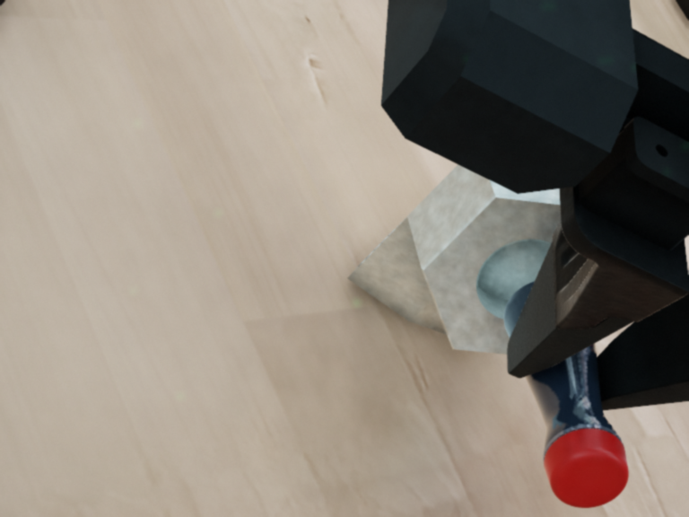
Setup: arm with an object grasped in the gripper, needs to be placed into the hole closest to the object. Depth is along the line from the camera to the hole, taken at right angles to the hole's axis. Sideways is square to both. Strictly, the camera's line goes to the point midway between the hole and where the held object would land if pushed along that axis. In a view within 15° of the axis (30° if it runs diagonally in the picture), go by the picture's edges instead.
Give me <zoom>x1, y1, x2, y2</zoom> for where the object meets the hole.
<zoom>259, 87, 689, 517</zoom>
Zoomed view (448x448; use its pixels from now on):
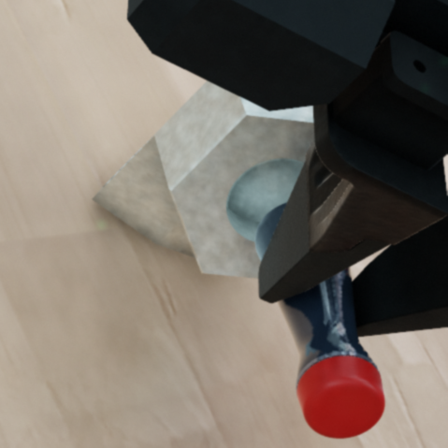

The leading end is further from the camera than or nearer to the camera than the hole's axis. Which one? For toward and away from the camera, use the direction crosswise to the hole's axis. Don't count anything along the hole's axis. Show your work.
Leading end at (299, 234), hole at (276, 201)
Gap along the axis ≈ 5.8 mm
Pushed straight in, it lands at (294, 221)
Its miss has a component of 24.2 px further from the camera
Scale that way ≈ 3.27 px/mm
Offset = 24.2 / 3.27 = 7.4 mm
=> Further

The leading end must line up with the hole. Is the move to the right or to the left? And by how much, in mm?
Left, 2.4 mm

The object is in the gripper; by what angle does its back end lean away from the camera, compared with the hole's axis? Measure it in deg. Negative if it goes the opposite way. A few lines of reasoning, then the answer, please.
If it were straight, the object would be seen about 37° from end-on
It's seen about 39° from end-on
Its back end leans 39 - 37 = 2° further from the camera, so its leading end points nearer to the camera
=> 2

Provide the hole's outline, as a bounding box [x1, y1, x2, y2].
[226, 158, 326, 244]

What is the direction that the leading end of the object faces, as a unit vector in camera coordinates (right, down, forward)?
[-0.05, -0.58, 0.81]

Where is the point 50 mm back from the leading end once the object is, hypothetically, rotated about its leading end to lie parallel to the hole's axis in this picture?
(347, 361)

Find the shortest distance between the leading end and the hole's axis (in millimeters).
7.8 mm
